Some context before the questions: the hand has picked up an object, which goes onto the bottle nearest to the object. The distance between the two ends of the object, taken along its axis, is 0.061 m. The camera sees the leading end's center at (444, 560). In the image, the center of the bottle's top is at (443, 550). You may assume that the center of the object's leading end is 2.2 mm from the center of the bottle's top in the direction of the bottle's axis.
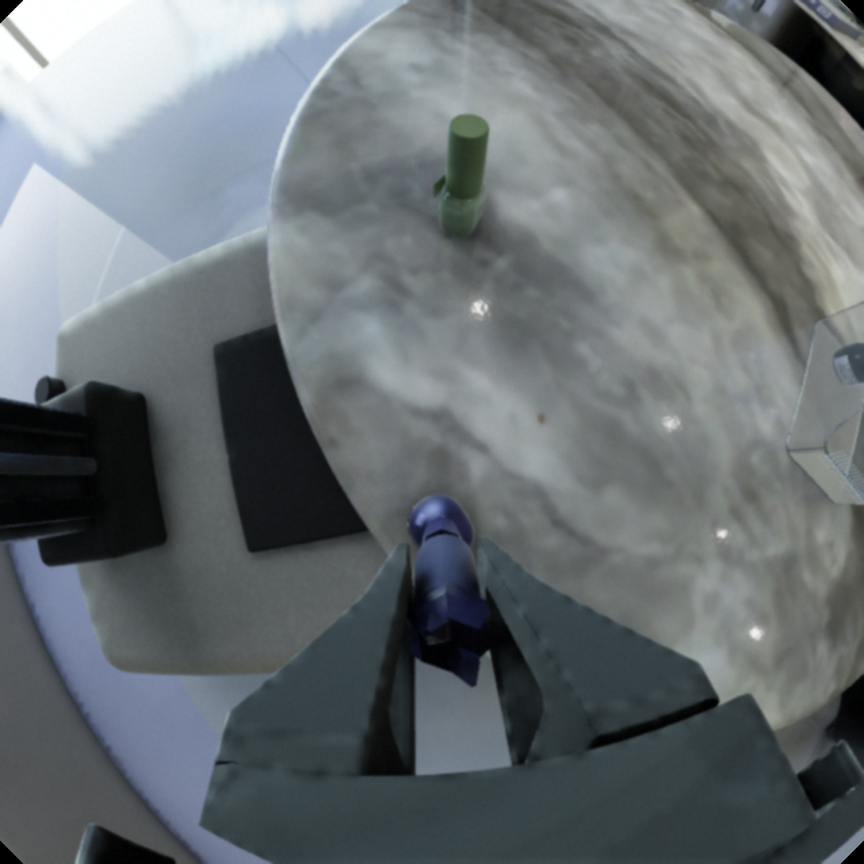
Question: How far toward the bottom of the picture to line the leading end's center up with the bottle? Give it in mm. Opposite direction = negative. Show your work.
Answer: Leading end at (444, 560), bottle at (443, 550)
Gap along the axis ≈ 2.2 mm
Pushed straight on, it lands at (444, 559)
Its miss has a component of 8.7 px toward the bottom of the picture
Scale that way ≈ 2.68 px/mm
Offset = 8.7 / 2.68 = 3.2 mm
Answer: -3.2
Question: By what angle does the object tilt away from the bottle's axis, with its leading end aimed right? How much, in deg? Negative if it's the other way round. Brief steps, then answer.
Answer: Leading end at (444, 560)
50 mm back along its center line: (449, 635)
If it were straight, that would be at (447, 608)
The difference has a component of 2.5 px right
At about 4.2 px/mm, that's 2.5 / 4.2 = 0.6 mm
Its back end leans asin(0.6 / 50) = 1° that way, so its leading end points left
Answer: -1
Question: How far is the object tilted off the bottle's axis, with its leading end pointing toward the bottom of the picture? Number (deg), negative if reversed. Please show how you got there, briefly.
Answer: Leading end at (444, 560)
50 mm back along its center line: (449, 635)
If it were straight, that would be at (447, 608)
The difference has a component of 27.5 px toward the bottom of the picture
At about 3.76 px/mm, that's 27.5 / 3.76 = 7.3 mm
Its back end leans asin(7.3 / 50) = 8° that way, so its leading end points toward the top of the picture
Answer: -8
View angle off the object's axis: 22 deg
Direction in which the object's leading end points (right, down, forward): [0.01, -0.06, 1.00]
